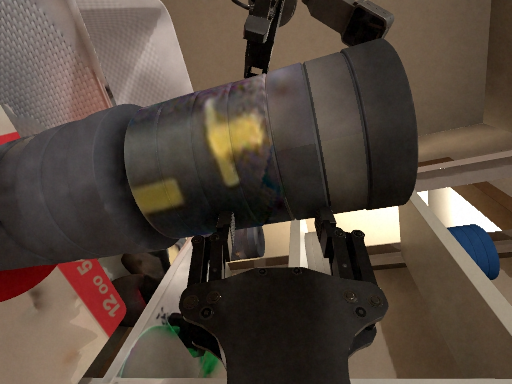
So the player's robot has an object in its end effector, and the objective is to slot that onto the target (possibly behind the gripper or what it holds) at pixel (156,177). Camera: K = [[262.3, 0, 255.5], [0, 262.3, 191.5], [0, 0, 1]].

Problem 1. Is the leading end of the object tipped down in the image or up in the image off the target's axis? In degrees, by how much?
0°

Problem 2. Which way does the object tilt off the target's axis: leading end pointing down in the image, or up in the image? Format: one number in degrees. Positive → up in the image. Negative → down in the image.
0

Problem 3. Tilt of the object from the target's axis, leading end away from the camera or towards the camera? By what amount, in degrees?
Towards, 1°

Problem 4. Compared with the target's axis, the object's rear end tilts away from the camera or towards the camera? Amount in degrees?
Away, 1°

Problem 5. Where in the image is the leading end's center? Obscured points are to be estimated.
(171, 173)

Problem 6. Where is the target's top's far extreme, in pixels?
(189, 169)

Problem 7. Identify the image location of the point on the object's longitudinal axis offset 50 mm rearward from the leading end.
(224, 161)

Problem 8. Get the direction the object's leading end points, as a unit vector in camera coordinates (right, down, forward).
[-0.96, 0.18, 0.23]

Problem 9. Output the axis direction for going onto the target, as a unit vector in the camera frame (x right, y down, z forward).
[-0.95, 0.18, 0.25]

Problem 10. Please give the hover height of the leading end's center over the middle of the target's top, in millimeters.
15.0 mm

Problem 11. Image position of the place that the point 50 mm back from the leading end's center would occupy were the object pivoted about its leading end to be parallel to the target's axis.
(223, 161)

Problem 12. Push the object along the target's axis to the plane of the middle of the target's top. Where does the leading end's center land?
(156, 176)

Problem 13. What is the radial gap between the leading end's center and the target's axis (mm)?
0.6 mm
